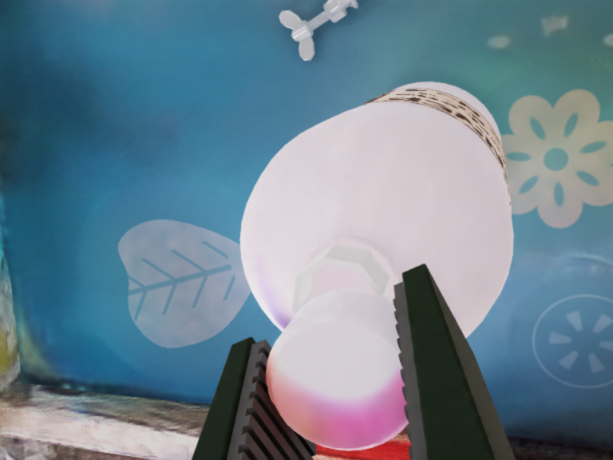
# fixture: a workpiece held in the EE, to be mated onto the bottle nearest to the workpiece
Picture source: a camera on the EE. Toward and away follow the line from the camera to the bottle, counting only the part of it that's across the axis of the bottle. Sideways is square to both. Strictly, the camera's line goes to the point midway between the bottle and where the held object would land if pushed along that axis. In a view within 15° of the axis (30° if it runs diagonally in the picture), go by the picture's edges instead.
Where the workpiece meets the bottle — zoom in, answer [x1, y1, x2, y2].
[180, 140, 500, 460]
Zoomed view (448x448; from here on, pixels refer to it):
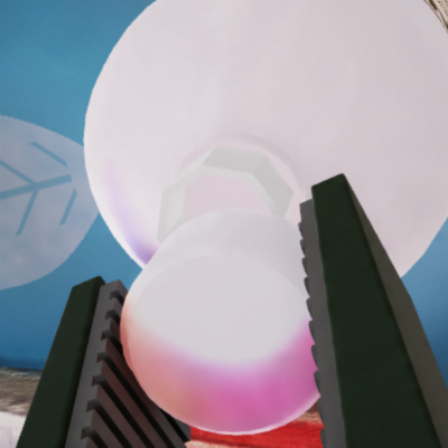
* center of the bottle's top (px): x=219, y=227
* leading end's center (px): x=242, y=298
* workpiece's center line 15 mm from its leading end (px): x=225, y=340
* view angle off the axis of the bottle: 24.1°
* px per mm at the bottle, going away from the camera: 5.4
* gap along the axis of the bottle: 0.0249 m
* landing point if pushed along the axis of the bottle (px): x=269, y=234
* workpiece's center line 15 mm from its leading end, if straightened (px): x=220, y=349
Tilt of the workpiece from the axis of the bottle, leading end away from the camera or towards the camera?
away
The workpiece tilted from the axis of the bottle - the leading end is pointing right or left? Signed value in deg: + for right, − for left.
-0.1
